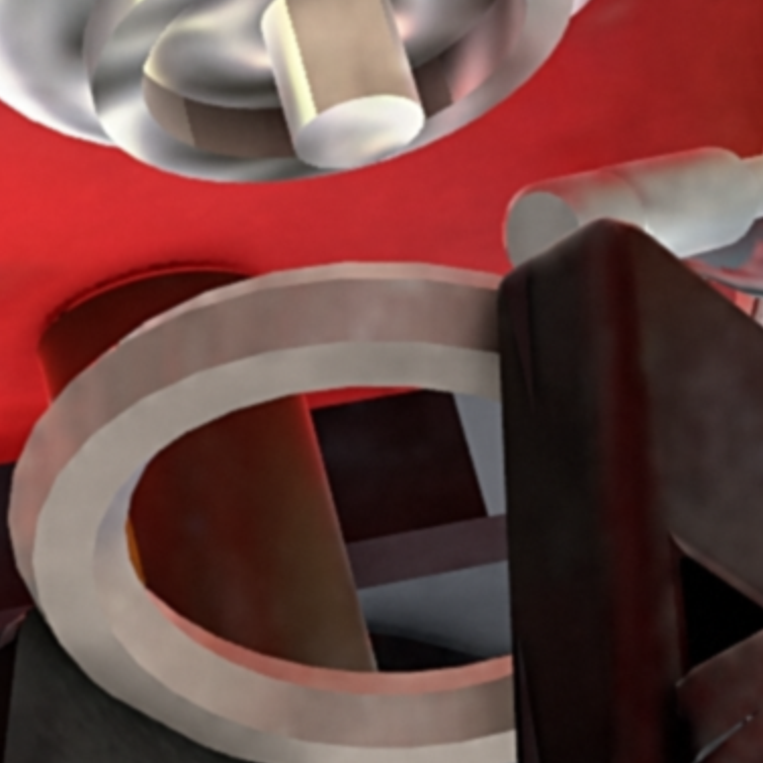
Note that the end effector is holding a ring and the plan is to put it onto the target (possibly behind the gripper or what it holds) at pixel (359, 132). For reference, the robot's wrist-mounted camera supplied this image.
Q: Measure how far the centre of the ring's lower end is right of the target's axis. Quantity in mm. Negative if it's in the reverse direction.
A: -4.4
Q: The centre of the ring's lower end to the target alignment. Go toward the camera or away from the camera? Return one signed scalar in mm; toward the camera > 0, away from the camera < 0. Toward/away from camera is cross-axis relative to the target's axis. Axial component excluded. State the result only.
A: -0.6
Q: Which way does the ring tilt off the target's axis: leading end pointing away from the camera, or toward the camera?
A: Away
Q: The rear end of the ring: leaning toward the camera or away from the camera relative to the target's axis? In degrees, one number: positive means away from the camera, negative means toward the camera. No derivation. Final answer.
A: -21.3
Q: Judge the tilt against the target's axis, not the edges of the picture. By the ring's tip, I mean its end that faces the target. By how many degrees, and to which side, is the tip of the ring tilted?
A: 11.7° to the right
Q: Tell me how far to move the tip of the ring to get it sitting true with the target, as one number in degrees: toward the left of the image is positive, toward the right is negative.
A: 11.7°
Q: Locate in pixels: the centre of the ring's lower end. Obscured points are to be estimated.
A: (384, 506)
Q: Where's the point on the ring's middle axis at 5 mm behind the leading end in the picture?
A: (383, 575)
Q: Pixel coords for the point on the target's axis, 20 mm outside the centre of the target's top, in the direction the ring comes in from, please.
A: (444, 432)
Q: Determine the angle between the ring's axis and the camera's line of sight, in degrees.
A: 49.8 degrees
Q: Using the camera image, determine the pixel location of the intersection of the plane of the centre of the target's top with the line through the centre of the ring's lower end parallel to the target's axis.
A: (286, 148)
